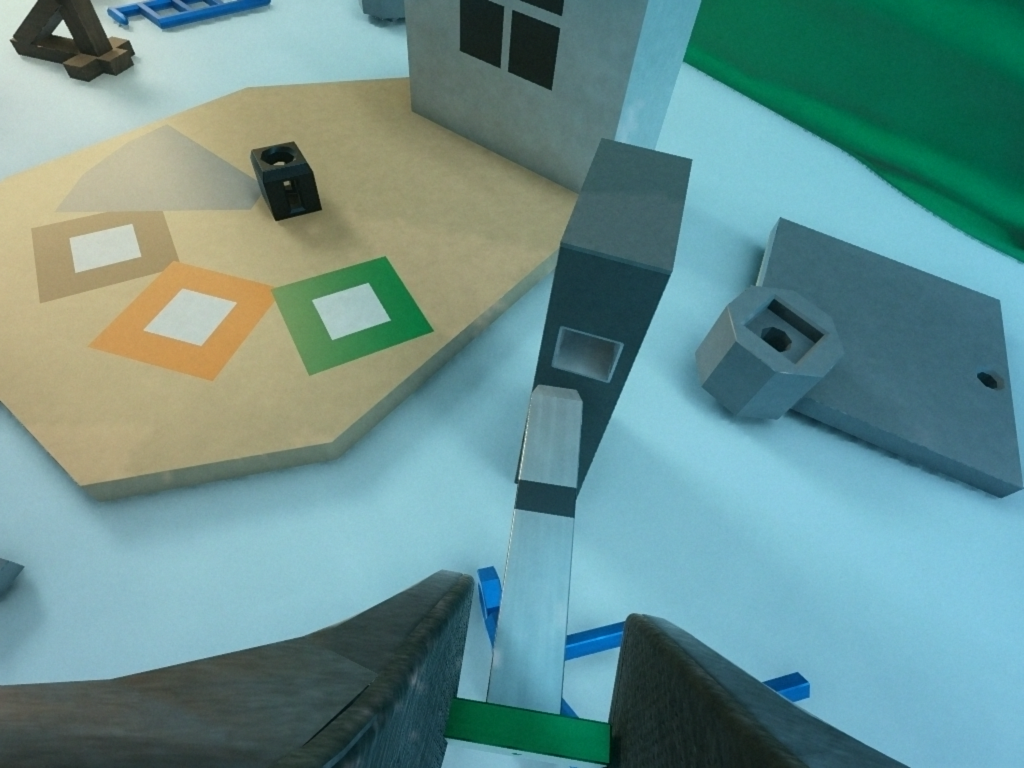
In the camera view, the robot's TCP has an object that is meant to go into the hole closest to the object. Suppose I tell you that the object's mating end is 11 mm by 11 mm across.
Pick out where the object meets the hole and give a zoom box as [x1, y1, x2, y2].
[390, 250, 750, 610]
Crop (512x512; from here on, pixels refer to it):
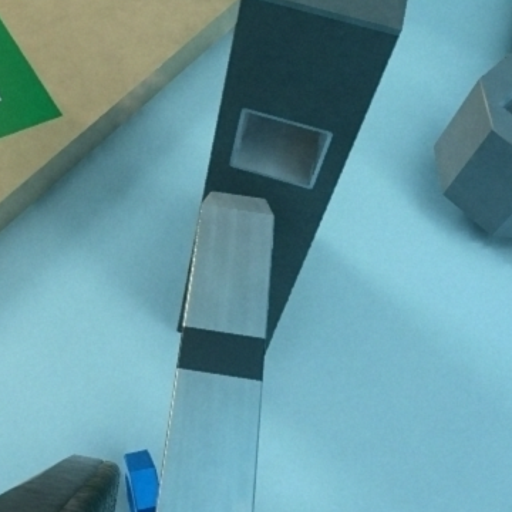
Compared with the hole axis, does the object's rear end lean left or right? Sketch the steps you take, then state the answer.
Leading end at (235, 210)
30 mm back along its center line: (215, 392)
If it were straight, that would be at (180, 384)
The difference has a component of 35.7 px right
At about 7.66 px/mm, that's 35.7 / 7.66 = 4.7 mm
Its rear end leans asin(4.7 / 30) = 9° that way, so its leading end points left
Answer: right
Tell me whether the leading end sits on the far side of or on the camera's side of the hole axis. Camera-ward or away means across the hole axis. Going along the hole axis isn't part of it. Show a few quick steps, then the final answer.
Leading end at (235, 210), hole at (278, 150)
Gap along the axis ≈ 9.3 mm
Pushed straight in, it lands at (249, 166)
Its miss has a component of 23.6 px away from the camera
Scale that way ≈ 4.12 px/mm
Offset = 23.6 / 4.12 = 5.7 mm
Answer: far side
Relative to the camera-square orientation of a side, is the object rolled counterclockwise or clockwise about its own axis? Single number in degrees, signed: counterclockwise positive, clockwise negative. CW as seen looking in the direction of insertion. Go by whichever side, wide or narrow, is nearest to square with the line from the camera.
-3
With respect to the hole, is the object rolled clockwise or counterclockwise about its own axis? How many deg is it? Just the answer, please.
counterclockwise, 2°
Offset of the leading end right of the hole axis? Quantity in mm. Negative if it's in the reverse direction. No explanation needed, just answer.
-3.7
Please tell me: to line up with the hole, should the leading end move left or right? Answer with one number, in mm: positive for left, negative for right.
-3.7
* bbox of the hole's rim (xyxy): [233, 111, 328, 186]
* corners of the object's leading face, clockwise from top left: (208, 187), (269, 196), (260, 231), (202, 222)
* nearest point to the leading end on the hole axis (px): (265, 195)
